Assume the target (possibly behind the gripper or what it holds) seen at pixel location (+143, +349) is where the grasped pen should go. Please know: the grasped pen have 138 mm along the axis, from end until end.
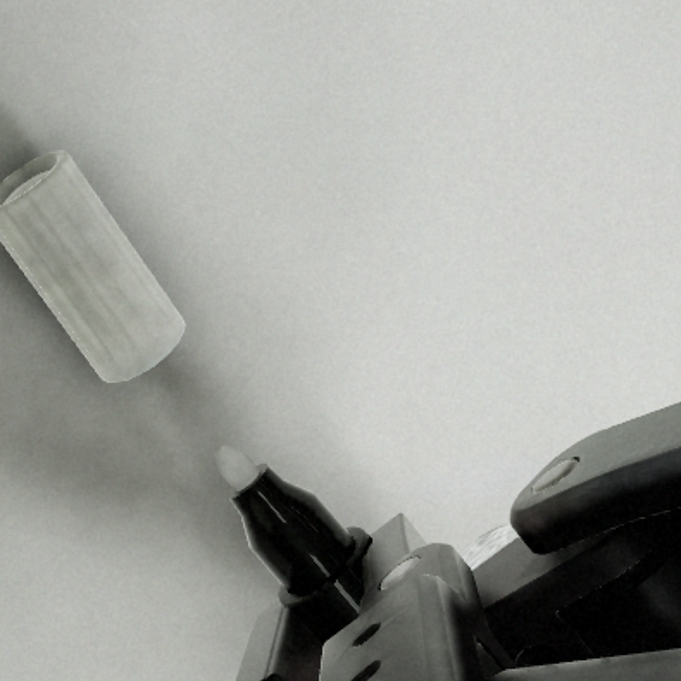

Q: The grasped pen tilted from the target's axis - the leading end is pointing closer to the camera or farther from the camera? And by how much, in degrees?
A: 15 degrees farther

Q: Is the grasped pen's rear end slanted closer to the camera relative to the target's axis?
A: yes
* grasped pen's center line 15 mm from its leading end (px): [291, 530]

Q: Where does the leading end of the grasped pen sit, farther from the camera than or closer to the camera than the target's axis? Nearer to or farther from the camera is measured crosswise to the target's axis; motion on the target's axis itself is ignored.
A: closer

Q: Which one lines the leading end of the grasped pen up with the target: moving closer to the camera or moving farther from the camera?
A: farther
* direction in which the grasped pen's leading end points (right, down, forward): [-0.64, -0.74, -0.18]
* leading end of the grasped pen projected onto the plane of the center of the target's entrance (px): [165, 372]
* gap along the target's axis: 12.8 mm

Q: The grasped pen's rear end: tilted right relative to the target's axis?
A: yes
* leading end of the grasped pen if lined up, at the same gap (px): [193, 420]
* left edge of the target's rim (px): [106, 375]
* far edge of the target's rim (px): [133, 336]
